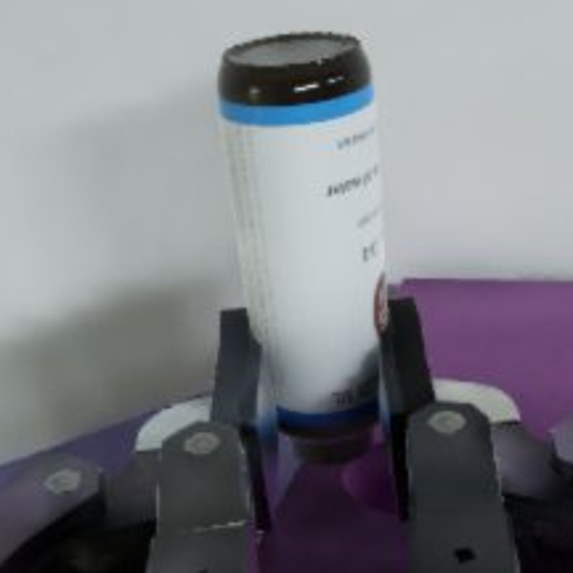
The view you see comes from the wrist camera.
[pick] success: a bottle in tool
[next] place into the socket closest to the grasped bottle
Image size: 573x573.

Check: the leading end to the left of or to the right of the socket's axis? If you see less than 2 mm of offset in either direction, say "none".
Left
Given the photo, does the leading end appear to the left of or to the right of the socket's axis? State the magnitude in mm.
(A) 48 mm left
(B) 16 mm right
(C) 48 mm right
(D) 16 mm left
D
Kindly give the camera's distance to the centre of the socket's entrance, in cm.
18.6 cm
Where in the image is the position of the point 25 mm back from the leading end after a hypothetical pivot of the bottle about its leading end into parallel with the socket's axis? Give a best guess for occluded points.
[319, 316]
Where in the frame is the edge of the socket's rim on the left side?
[342, 478]
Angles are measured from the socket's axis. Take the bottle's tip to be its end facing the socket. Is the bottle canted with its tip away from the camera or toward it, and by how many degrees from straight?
Tip away from the camera, 6°
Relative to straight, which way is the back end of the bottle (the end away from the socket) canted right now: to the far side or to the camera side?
Camera side
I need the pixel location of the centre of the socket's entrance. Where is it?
[417, 473]
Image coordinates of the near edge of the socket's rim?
[423, 515]
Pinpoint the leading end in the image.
[331, 439]
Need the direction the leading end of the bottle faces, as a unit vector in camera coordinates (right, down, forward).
[0.08, 0.85, 0.52]
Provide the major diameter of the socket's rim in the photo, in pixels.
150 px
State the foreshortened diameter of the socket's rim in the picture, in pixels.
80 px
